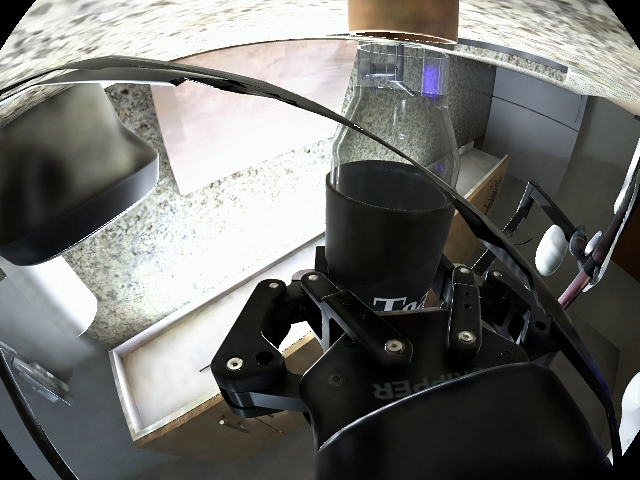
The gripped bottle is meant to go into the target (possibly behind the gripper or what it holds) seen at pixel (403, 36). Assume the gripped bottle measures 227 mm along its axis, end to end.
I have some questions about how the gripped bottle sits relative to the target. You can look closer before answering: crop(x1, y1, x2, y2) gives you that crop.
crop(220, 0, 600, 380)
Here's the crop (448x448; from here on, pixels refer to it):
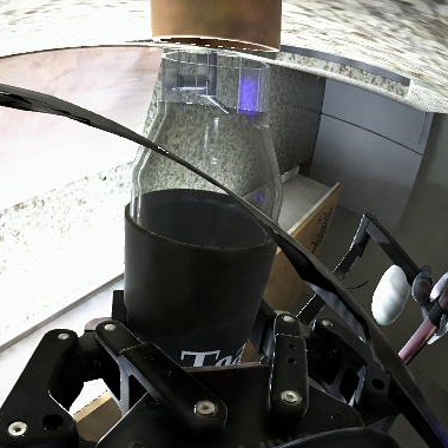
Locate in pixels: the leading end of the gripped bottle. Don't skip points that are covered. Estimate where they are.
[215, 60]
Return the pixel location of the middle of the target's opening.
[215, 42]
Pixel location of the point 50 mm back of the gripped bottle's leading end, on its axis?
[207, 183]
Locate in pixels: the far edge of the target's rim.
[215, 45]
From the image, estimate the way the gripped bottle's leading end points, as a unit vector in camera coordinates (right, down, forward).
[-0.01, -0.82, -0.58]
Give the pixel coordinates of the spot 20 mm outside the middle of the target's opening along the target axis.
[214, 92]
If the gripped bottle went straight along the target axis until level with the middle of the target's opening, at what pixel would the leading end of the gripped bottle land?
[215, 42]
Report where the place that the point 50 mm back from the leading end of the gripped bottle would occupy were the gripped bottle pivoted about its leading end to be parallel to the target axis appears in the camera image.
[208, 178]
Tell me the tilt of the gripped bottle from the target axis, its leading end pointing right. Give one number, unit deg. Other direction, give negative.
0
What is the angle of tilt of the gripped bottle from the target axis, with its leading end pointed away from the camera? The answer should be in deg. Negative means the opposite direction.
7
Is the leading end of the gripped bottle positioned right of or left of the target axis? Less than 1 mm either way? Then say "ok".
ok
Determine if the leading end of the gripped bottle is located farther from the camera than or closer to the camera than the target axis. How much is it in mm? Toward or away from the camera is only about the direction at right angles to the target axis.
Can't tell exactly from this view: probably between 11 mm closer and 19 mm farther. I'd look again from closer, or from another side.
